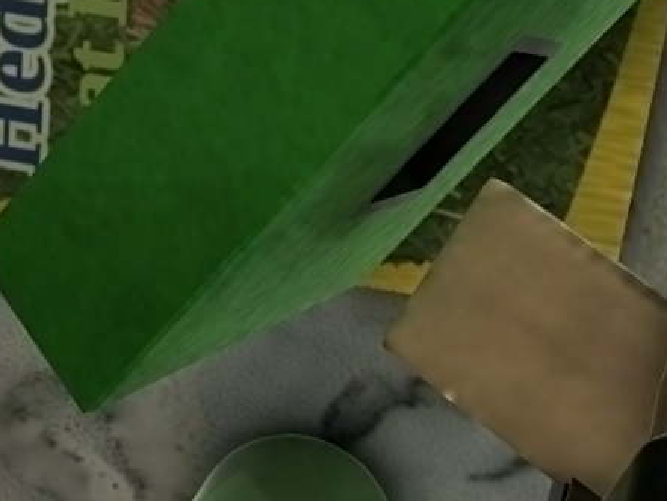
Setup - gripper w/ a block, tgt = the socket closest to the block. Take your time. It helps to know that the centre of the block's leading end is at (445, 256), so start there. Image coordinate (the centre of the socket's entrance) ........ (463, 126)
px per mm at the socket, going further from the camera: 1.5
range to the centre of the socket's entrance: 11.4 cm
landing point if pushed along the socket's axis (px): (386, 187)
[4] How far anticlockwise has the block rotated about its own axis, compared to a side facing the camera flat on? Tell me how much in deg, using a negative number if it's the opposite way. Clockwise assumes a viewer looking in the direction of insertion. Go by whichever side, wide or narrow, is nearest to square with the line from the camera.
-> 7
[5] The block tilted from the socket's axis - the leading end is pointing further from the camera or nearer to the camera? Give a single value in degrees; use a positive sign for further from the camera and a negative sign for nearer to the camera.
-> 1
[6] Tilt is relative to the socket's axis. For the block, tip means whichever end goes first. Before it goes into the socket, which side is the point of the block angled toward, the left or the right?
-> It's angled toward the left.
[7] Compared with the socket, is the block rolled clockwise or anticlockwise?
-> clockwise
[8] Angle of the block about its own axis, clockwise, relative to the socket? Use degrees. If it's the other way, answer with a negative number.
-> 14
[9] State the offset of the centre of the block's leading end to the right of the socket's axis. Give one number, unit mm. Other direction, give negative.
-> -13.7
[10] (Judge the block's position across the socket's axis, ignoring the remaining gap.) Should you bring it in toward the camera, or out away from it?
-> Out away from it
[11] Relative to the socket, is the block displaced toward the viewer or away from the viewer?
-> Toward the viewer
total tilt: 14°
